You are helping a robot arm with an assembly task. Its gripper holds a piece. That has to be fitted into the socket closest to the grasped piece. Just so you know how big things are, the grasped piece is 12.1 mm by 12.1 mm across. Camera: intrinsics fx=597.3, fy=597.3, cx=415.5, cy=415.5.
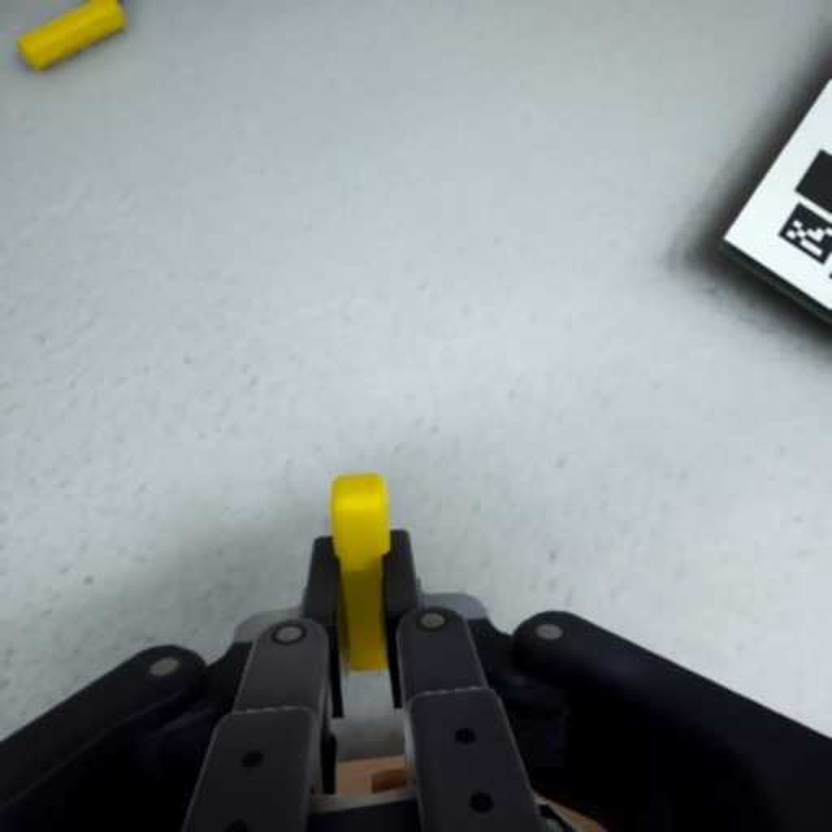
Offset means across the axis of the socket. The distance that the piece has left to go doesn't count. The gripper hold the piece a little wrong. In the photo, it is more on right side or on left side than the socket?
Left side

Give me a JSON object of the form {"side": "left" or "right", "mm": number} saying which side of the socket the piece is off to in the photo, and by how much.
{"side": "left", "mm": 5}

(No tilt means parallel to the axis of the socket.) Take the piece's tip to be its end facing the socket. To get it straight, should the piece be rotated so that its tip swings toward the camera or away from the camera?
Toward the camera

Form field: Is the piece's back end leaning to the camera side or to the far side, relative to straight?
The back end leans 36° to the camera side.

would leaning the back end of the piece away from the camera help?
yes
